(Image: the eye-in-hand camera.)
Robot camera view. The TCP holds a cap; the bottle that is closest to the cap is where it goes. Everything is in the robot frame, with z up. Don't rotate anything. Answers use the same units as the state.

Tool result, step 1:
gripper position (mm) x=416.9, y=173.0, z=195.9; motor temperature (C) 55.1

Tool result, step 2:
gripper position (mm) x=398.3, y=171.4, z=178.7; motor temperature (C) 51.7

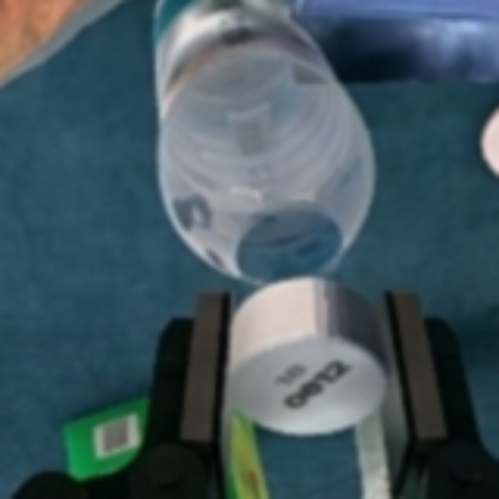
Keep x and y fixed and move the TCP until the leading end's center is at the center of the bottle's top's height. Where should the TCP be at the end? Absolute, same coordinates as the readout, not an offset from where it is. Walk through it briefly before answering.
Now at x=398.3, y=171.4, z=178.7
Move by x=0.0, y=0.0, z=-14.2
x: 398.3 + 0.0 = 398.3
y: 171.4 + 0.0 = 171.4
z: 178.7 - 14.2 = 164.5
=> x=398.3, y=171.4, z=164.5
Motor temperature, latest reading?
51.7 C
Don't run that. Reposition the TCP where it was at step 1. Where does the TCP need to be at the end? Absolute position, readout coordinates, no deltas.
x=416.9, y=173.0, z=195.9
